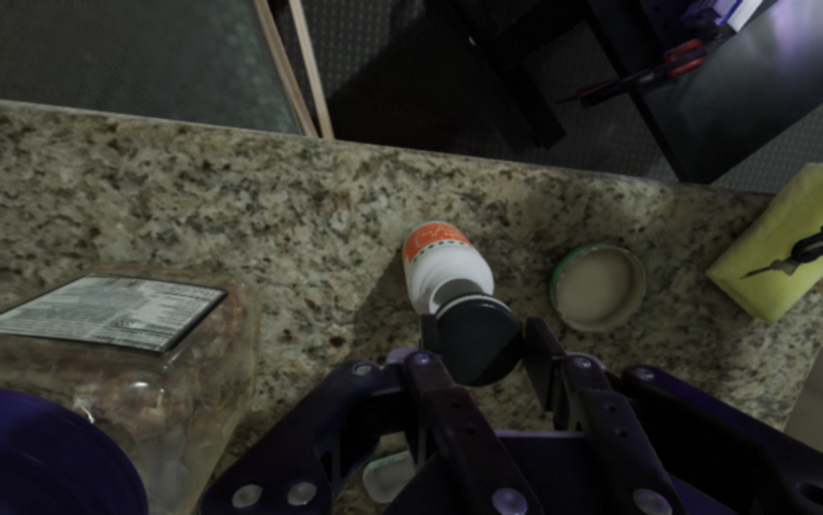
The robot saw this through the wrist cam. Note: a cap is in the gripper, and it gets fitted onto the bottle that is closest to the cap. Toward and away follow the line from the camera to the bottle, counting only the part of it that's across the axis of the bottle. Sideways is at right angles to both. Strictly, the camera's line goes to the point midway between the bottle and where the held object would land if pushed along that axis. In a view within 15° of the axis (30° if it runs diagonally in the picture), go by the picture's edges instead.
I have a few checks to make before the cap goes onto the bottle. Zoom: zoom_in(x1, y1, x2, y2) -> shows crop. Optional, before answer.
zoom_in(420, 230, 560, 370)
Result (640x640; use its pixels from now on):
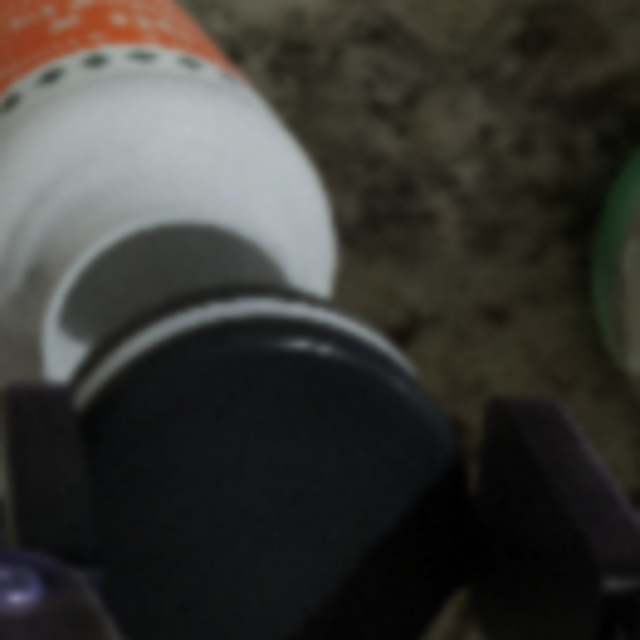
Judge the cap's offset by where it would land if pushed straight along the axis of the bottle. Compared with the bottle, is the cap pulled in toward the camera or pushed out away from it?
Pushed out
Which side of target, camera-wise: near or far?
Far.
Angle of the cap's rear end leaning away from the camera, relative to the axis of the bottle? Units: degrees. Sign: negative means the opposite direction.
-4
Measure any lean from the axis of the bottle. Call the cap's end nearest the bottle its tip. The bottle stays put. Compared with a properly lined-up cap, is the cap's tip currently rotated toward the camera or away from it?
The tip is rotated 4° away from the camera.
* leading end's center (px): [236, 470]
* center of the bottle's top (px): [178, 340]
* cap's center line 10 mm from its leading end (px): [255, 514]
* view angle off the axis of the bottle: 26°
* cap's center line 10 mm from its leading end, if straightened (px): [259, 520]
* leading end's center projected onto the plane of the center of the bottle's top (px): [182, 354]
